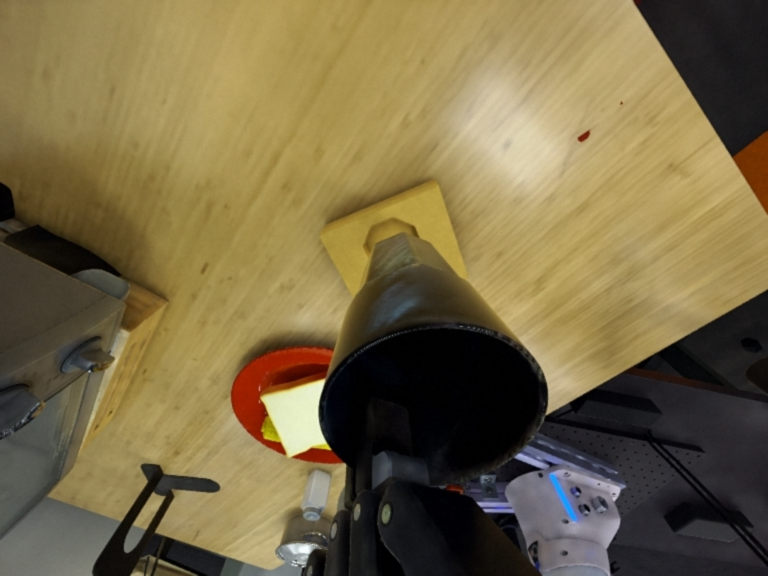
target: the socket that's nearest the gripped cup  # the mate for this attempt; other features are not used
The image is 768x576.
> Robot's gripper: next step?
Swing the gripped cup's rear end 3° to the left and 3° away from the viewer, pivoting on its leading end. Move the gripped cup 0.008 m to the left and 0.017 m away from the viewer. Then guide it straight in.
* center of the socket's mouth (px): [392, 246]
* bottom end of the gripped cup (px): [402, 268]
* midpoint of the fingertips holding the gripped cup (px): [379, 411]
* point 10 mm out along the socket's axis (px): [392, 250]
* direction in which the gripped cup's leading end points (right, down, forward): [-0.02, -0.45, 0.89]
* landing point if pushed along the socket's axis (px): [400, 230]
